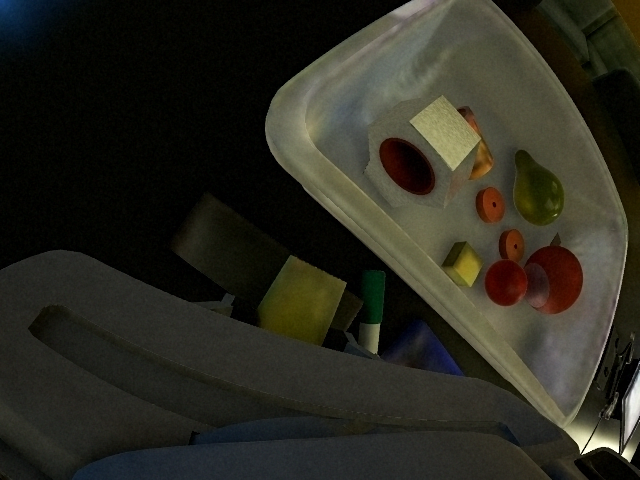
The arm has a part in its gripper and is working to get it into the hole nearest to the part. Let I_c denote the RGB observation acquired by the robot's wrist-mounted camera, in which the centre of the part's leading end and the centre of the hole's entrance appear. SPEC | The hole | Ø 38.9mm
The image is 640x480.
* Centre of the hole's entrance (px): (405, 167)
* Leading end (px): (318, 268)
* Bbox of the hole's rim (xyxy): [382, 141, 431, 191]
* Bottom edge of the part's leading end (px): (347, 282)
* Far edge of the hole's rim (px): (394, 179)
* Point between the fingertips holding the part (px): (284, 325)
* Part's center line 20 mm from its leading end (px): (301, 303)
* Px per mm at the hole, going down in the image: 1.6
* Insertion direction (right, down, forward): [0.71, -0.66, 0.24]
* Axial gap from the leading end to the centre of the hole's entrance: 86.5 mm
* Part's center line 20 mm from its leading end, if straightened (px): (290, 295)
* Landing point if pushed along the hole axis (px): (418, 171)
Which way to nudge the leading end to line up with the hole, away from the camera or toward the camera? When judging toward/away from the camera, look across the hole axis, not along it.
Away
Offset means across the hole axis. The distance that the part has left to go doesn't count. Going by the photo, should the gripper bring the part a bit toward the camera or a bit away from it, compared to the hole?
A bit away from the camera, 7.1 mm.
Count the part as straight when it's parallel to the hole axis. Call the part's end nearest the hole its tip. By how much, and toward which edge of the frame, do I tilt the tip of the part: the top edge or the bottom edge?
20° toward the bottom edge
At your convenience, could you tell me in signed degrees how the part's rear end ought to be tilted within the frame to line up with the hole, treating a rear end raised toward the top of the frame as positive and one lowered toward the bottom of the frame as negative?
+20°
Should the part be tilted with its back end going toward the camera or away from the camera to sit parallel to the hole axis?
Toward
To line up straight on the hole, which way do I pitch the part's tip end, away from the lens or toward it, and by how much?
Away from the lens, 10°
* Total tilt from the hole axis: 22°
